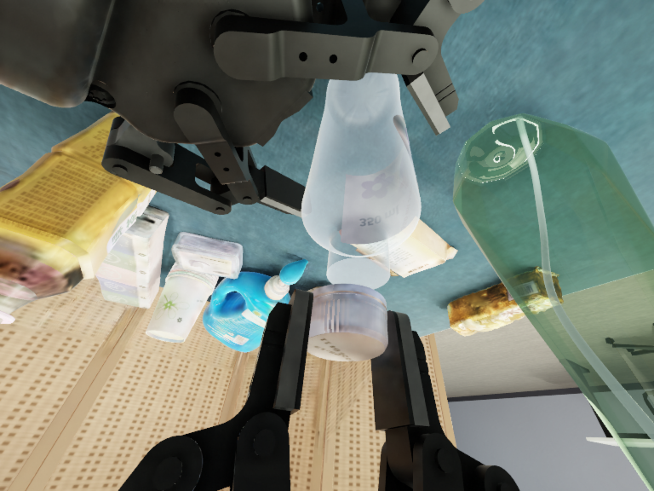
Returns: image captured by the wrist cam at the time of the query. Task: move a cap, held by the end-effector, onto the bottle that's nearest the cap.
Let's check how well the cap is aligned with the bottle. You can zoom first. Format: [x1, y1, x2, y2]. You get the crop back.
[270, 210, 430, 370]
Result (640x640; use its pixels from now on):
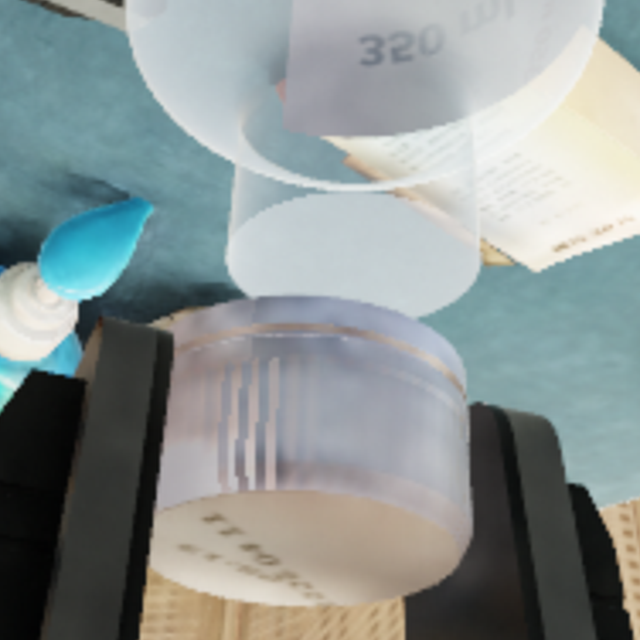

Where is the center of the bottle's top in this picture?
(351, 265)

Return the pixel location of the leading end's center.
(301, 381)

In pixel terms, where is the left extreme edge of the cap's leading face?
(142, 378)

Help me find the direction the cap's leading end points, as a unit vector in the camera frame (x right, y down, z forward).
[0.06, -0.75, 0.66]

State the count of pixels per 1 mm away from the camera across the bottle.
5.3

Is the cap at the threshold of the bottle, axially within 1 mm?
no

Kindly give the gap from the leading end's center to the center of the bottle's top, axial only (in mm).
8.0 mm

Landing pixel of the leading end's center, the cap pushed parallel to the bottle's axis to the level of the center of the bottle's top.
(302, 312)

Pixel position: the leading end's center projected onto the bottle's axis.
(352, 337)

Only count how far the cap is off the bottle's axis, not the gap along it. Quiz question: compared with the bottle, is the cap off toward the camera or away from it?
Away from it

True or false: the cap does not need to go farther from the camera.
True

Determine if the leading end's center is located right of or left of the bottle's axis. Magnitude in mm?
left, 5.0 mm

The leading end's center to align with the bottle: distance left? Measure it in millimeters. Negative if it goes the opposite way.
-5.0
